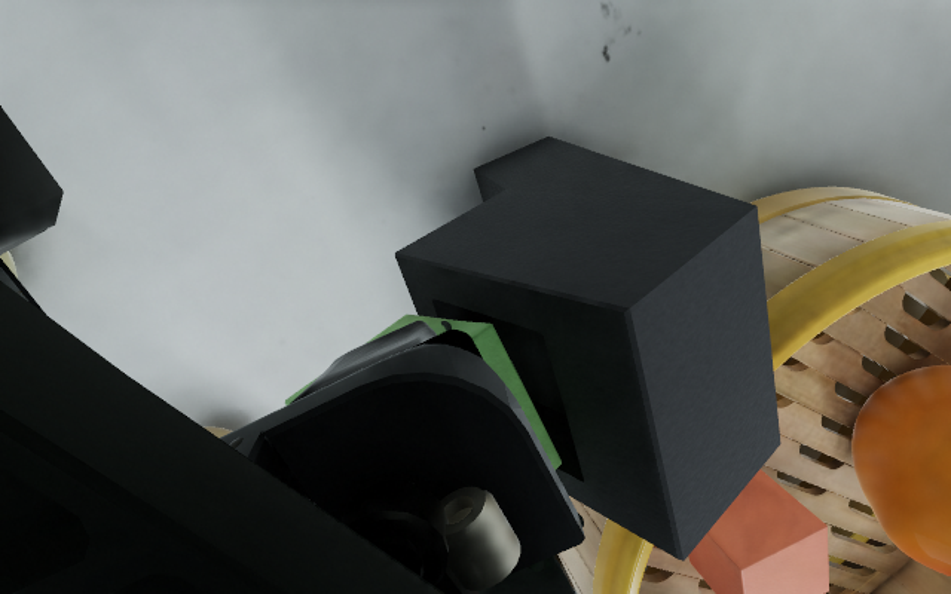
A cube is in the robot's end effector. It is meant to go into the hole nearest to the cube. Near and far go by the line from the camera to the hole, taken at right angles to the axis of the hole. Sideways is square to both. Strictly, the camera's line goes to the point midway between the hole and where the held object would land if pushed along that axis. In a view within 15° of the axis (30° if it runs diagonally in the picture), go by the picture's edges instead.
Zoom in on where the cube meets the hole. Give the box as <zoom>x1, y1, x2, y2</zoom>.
<zoom>290, 170, 700, 580</zoom>
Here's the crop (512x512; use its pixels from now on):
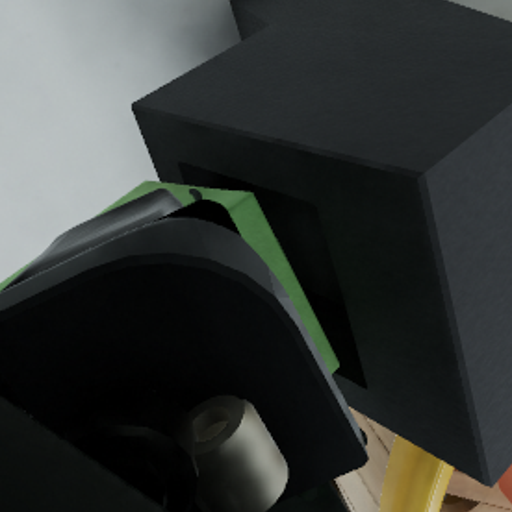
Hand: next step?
Swing the cube's back end 4 degrees up in the image, pivoting on its leading end. Roll it 10 degrees clockwise, as seen from its back end. Shift the cube 4 mm down in the image. Then slide it straight in.
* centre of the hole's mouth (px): (268, 270)
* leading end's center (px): (239, 266)
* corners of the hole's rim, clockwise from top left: (174, 159), (315, 204), (370, 392), (234, 318)
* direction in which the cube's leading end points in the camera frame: [0.70, -0.54, 0.46]
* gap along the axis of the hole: 4 mm
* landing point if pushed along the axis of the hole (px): (255, 254)
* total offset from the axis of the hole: 4 mm
